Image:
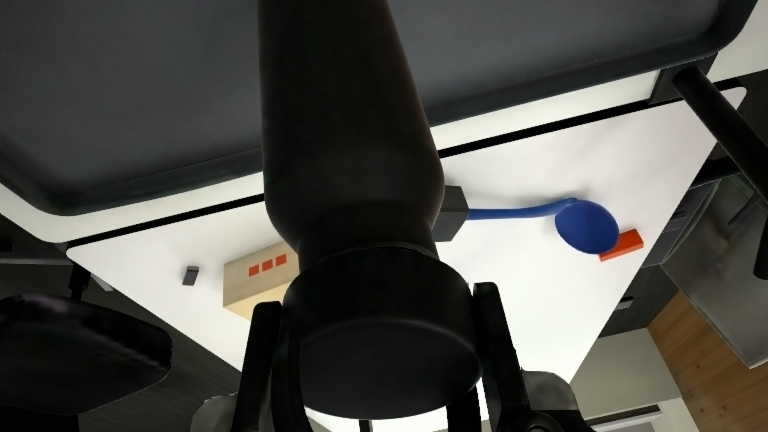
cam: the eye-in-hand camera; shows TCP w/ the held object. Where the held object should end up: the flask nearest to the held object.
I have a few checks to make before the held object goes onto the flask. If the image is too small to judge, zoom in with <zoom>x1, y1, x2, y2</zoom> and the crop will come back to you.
<zoom>170, 22, 580, 432</zoom>
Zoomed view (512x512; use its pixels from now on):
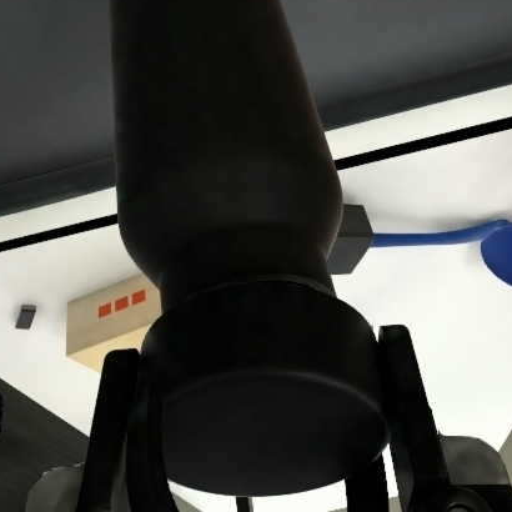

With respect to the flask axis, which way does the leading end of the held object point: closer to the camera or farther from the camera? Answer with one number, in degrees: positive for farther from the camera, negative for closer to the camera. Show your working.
If it were straight, the held object would be seen about 66° from end-on
It's seen about 56° from end-on
Its rear end leans 66 - 56 = 10° closer to the camera, so its leading end points farther from the camera
Answer: 10

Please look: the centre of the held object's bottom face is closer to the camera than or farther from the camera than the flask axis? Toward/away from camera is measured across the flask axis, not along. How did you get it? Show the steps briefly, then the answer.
Leading end at [259, 358], flask at [252, 323]
Gap along the axis ≈ 18.0 mm
Pushed straight on, it lands at [248, 298]
Its miss has a component of 25.5 px closer to the camera
Scale that way ≈ 1.69 px/mm
Offset = 25.5 / 1.69 = 15.1 mm
Answer: closer

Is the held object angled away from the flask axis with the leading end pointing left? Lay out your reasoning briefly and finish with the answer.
Leading end at [259, 358]
30 mm back along its center line: [263, 473]
If it were straight, that would be at [281, 479]
The difference has a component of 15.8 px left
At about 4.48 px/mm, that's 15.8 / 4.48 = 3.5 mm
Its rear end leans asin(3.5 / 30) = 7° that way, so its leading end points right
Answer: no
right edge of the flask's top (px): [339, 307]
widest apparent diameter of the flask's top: 177 px
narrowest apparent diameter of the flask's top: 82 px
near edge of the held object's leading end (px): [248, 281]
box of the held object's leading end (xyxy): [140, 280, 376, 417]
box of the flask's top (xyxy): [163, 274, 338, 362]
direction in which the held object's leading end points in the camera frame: [-0.04, -0.70, 0.71]
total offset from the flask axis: 15.1 mm
